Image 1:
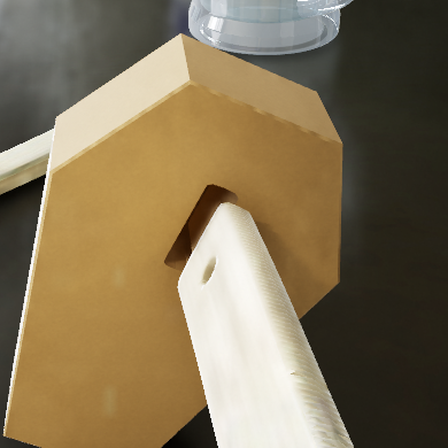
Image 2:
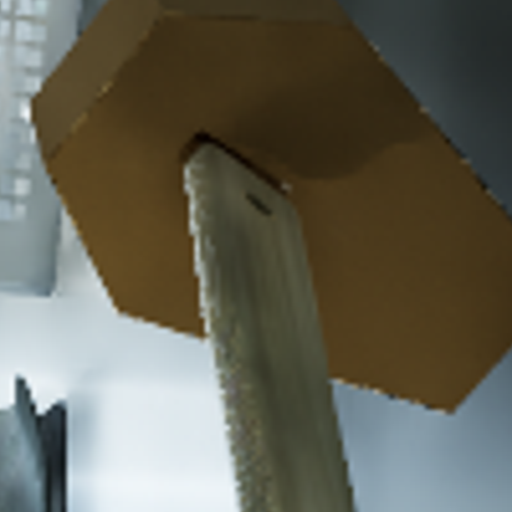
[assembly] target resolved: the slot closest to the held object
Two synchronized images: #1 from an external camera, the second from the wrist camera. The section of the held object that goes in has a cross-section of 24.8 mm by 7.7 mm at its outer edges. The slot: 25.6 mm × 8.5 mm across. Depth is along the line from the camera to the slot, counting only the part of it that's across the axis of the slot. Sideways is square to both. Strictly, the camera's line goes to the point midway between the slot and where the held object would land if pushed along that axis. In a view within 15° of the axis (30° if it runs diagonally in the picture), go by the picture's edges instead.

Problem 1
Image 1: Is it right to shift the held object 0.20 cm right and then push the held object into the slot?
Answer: Not yet. That move goes the wrong way. Swing the held object's rear end 3° left and 11° farther from the camera, pivoting on its leading end. Move the held object 0.20 cm left. Then push it straight in.

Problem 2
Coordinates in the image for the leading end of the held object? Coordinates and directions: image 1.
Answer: (211, 246)

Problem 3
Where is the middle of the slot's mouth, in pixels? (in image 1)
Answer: (200, 230)

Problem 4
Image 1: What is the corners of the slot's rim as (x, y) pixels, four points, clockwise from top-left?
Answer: (208, 181), (241, 194), (192, 275), (161, 264)

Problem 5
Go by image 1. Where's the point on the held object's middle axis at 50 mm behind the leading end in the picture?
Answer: (245, 355)

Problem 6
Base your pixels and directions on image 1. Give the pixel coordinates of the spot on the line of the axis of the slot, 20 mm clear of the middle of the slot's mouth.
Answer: (208, 279)

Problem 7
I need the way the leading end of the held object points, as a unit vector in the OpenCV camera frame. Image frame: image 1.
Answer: [-0.03, -0.31, 0.95]

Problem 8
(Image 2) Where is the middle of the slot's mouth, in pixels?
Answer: (233, 175)

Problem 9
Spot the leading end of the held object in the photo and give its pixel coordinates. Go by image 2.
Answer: (241, 184)

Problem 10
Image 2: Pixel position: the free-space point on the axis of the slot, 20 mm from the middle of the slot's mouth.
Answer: (256, 220)

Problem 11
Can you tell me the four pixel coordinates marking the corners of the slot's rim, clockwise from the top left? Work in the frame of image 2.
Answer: (198, 127), (293, 189), (267, 220), (172, 159)

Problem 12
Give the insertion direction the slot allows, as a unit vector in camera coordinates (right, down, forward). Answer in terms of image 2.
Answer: [-0.11, -0.36, 0.93]

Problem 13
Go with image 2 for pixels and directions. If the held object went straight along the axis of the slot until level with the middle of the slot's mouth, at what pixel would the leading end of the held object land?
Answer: (232, 166)

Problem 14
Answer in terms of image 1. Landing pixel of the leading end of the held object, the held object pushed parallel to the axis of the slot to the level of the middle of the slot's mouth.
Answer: (208, 227)
